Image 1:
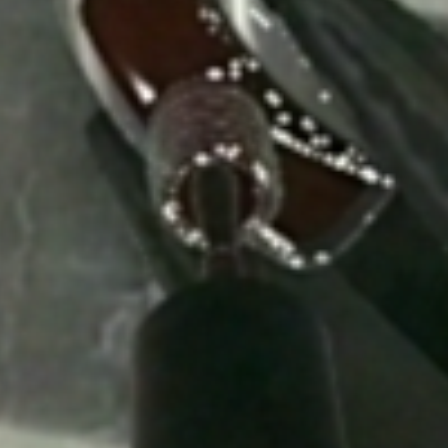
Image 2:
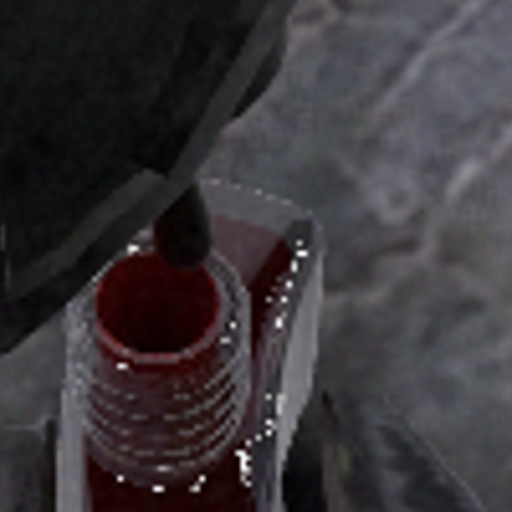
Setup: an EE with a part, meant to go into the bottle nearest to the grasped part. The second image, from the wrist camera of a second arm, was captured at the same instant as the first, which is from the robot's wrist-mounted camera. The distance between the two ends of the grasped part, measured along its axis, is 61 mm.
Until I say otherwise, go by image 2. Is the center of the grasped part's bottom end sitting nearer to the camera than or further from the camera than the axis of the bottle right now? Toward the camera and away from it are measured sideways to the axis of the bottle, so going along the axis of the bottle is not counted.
further

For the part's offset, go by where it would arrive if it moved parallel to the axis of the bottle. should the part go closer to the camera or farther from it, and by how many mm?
closer to the camera, 2.5 mm

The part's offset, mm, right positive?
2.1 mm

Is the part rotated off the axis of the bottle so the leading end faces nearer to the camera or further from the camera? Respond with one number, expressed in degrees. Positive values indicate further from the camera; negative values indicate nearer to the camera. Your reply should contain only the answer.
+4
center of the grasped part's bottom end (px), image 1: [213, 177]
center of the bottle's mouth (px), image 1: [216, 198]
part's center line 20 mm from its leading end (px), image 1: [224, 315]
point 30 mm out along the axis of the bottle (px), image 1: [227, 390]
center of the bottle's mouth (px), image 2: [157, 301]
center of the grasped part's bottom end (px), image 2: [185, 249]
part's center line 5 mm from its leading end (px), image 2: [178, 211]
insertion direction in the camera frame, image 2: [0.08, 0.60, 0.80]
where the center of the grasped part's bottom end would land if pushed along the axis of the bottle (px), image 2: [186, 265]
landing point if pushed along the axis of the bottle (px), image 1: [212, 167]
